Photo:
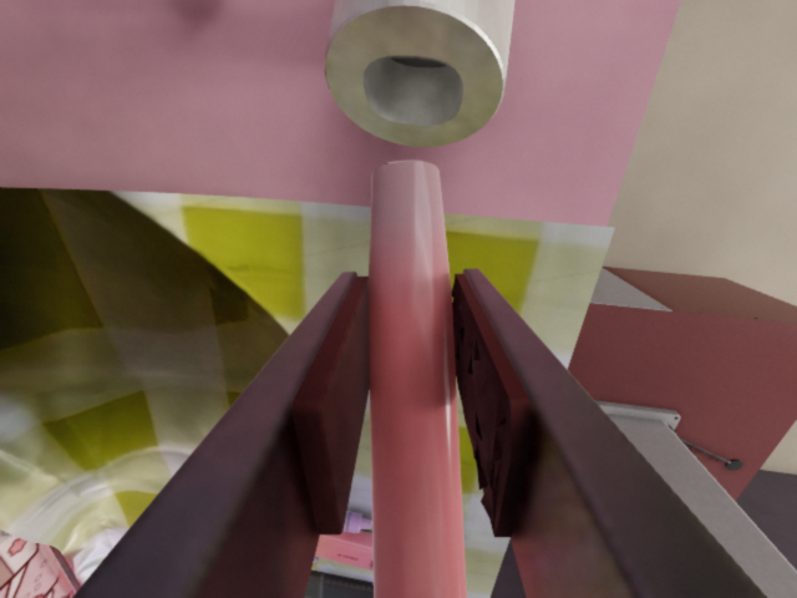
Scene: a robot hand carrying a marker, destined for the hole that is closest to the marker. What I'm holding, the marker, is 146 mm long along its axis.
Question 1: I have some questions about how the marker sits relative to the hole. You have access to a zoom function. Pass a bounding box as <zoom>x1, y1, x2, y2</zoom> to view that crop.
<zoom>180, 0, 640, 460</zoom>
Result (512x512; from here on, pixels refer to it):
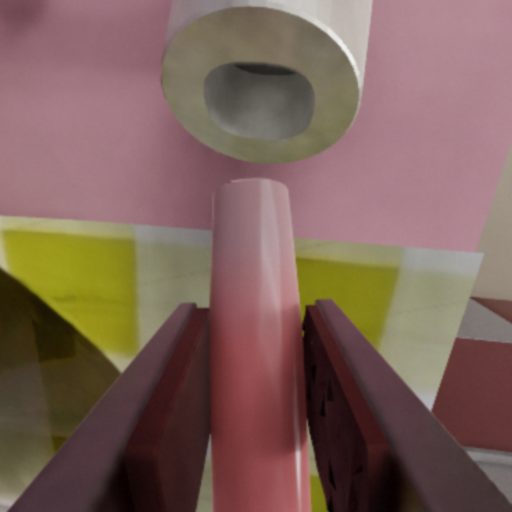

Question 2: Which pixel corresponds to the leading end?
[250, 191]

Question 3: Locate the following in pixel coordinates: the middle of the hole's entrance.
[258, 106]

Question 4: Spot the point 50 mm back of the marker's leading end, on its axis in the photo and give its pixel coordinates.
[258, 427]

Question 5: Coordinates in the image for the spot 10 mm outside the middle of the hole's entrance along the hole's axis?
[251, 151]

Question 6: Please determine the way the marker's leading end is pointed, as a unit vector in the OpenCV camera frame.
[-0.03, -0.99, 0.11]

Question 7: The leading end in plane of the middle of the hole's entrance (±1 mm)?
No

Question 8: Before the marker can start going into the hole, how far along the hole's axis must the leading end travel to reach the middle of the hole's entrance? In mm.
15.1 mm

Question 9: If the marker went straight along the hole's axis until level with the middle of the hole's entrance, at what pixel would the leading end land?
[259, 126]

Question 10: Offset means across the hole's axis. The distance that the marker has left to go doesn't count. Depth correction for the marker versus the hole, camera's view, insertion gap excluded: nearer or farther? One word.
nearer

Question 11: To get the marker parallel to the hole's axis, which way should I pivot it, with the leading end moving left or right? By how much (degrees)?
Right, 10 degrees

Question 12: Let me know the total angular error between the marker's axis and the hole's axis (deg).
10 degrees
